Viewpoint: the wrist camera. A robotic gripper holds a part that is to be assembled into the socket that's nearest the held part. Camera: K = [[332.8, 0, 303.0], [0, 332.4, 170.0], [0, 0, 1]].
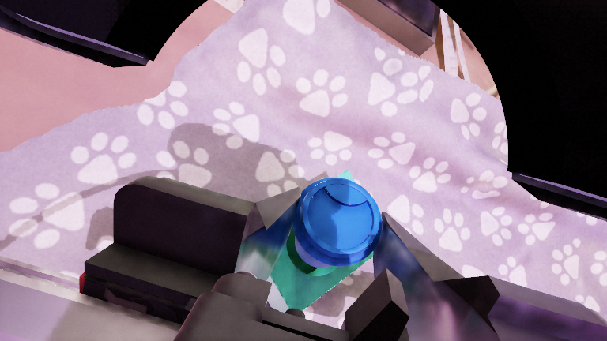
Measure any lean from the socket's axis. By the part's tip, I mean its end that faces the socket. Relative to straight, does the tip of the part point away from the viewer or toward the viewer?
away

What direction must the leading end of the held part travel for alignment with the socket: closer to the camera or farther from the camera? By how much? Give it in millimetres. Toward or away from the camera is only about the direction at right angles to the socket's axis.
farther, 0.1 mm
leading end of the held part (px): (319, 242)
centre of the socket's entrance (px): (316, 242)
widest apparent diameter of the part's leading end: 52 px
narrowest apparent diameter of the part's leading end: 49 px
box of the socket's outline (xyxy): [286, 211, 345, 276]
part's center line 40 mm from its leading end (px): (338, 218)
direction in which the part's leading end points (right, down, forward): [-0.15, 0.44, 0.88]
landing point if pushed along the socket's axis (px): (316, 242)
